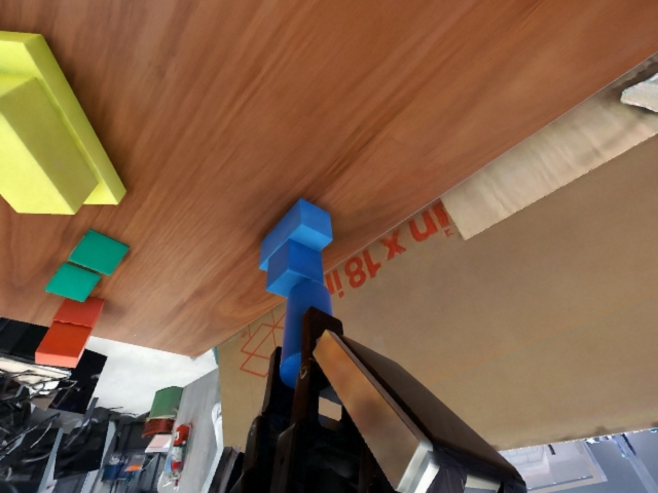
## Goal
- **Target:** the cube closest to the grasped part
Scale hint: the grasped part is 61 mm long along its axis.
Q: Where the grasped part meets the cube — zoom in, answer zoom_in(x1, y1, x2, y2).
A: zoom_in(220, 200, 380, 360)
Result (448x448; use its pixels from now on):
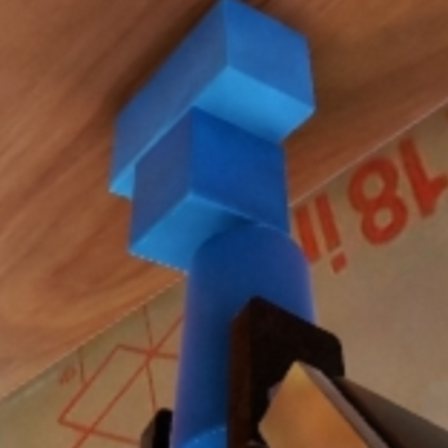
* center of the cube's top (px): (209, 244)
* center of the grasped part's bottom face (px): (249, 274)
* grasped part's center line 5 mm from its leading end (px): (249, 287)
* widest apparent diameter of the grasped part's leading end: 121 px
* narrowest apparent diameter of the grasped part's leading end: 98 px
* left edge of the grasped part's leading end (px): (187, 275)
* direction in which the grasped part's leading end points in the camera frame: [-0.06, -0.45, 0.89]
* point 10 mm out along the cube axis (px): (208, 279)
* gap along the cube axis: 0.8 cm
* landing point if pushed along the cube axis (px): (248, 246)
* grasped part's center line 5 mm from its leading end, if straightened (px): (249, 292)
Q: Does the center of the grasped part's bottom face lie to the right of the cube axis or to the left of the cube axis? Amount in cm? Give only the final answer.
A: 1.0 cm right
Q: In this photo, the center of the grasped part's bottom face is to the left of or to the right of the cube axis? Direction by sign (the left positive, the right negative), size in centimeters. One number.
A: -1.0
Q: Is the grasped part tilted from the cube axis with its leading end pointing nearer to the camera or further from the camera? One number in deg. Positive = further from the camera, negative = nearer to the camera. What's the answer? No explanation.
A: +22
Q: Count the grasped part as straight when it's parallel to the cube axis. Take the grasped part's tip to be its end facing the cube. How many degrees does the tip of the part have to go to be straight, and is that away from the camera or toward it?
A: 22°, toward the camera
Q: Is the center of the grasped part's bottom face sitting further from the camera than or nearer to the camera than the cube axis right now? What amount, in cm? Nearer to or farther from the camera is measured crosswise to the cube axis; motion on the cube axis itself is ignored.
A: 0.1 cm further
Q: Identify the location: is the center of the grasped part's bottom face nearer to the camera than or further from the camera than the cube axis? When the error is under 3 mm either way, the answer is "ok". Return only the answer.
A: ok
